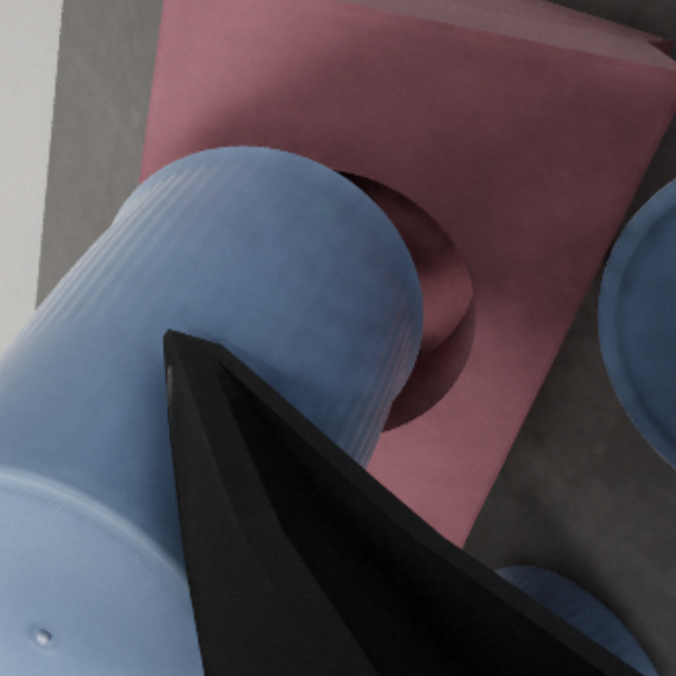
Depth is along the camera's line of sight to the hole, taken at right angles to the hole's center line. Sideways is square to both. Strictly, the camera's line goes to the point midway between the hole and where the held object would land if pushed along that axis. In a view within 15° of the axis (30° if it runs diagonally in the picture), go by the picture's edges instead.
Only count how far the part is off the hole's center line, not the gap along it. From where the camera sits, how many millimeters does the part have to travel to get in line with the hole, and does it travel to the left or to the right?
16.2 mm, to the right

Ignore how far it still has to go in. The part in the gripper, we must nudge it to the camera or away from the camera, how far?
Away from the camera, 7.9 mm.

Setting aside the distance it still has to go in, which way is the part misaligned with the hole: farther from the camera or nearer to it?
Nearer

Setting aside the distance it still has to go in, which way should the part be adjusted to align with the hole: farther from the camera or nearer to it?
Farther
